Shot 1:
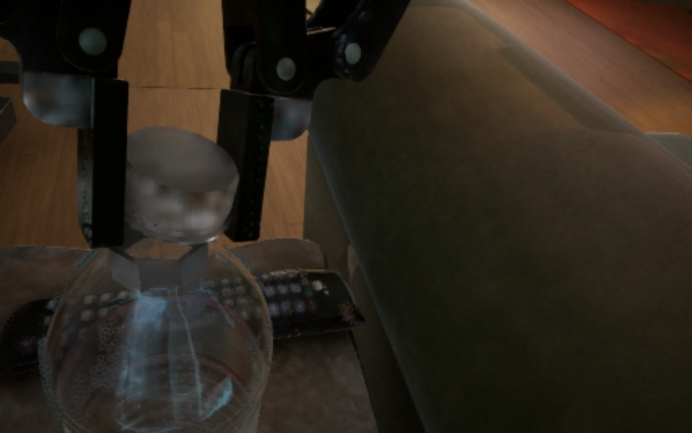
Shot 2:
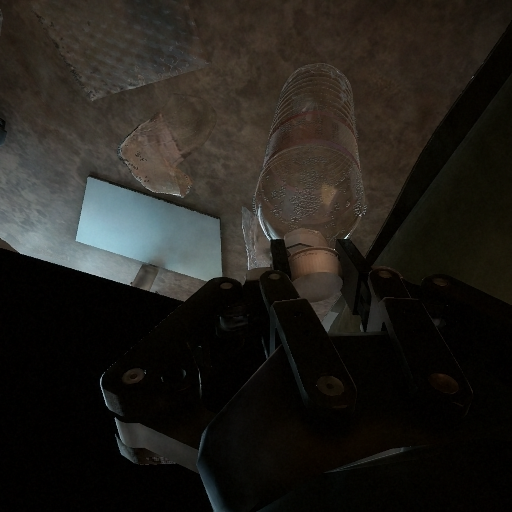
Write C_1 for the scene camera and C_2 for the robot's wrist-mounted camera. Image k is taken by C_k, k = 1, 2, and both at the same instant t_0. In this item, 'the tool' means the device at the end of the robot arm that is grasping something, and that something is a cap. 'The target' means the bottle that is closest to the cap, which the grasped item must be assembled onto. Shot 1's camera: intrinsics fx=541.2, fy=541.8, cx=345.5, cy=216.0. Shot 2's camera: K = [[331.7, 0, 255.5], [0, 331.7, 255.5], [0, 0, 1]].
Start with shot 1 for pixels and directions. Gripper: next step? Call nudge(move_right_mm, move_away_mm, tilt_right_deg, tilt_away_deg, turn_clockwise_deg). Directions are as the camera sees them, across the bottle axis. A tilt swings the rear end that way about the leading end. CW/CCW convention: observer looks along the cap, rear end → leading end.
nudge(-3.6, -3.8, -15, 0, 0)
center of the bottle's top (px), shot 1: (158, 231)
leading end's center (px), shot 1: (172, 203)
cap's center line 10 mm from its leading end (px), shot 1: (181, 172)
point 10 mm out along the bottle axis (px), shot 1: (156, 200)
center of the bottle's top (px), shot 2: (302, 259)
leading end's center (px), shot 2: (310, 265)
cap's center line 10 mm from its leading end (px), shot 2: (314, 281)
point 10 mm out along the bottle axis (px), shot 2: (300, 274)
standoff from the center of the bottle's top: 5.8 mm
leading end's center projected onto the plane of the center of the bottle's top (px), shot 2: (311, 256)
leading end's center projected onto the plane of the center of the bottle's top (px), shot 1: (173, 221)
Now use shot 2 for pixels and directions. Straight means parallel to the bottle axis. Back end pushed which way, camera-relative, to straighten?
Toward the camera.
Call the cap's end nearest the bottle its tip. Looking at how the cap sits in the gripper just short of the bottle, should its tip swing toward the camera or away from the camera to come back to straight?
Its tip should swing 4° away from the camera.
